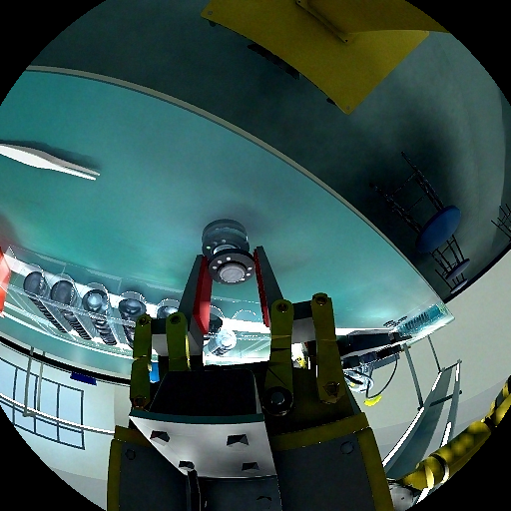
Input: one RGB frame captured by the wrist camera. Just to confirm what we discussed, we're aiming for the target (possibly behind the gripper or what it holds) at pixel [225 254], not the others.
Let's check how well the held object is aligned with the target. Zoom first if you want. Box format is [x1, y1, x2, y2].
[170, 200, 270, 300]
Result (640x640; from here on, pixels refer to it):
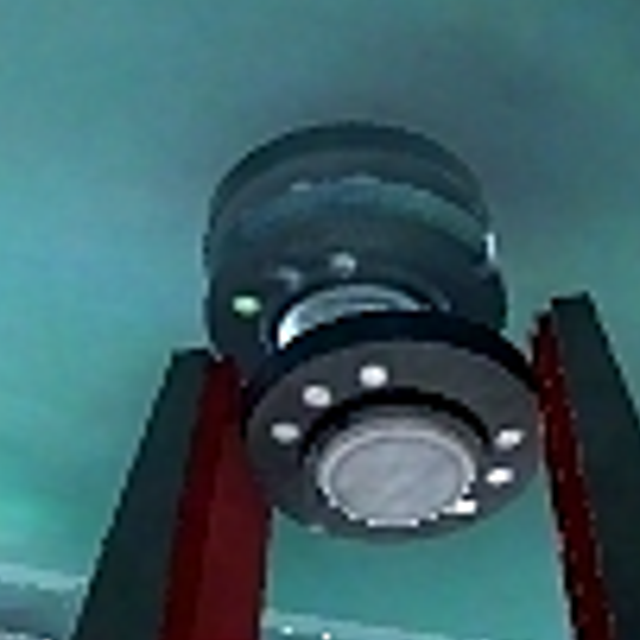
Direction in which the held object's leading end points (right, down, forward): [-0.13, -0.70, 0.70]
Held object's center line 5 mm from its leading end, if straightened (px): (395, 451)
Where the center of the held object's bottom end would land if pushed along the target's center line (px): (391, 389)
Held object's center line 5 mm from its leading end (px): (395, 449)
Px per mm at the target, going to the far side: 5.5
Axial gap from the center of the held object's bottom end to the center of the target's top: 0.4 cm
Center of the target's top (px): (357, 350)
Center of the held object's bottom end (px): (393, 417)
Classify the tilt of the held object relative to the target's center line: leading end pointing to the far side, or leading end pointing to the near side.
Far side
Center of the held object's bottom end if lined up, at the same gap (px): (358, 378)
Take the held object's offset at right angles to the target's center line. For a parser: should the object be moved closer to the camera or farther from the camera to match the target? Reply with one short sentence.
It should be moved closer to the camera.
